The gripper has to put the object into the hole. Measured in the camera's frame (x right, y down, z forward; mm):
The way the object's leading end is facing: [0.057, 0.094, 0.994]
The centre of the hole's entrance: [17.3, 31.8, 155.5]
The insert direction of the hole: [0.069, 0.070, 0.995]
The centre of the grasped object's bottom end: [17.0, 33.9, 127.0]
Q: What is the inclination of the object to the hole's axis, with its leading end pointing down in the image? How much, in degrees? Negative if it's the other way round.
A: 1
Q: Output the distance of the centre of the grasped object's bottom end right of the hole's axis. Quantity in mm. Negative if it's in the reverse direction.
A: 2
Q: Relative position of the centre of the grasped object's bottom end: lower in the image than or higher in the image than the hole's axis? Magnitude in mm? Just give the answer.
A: 4 mm lower
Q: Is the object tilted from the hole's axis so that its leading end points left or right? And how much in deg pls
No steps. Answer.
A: 1 degree left
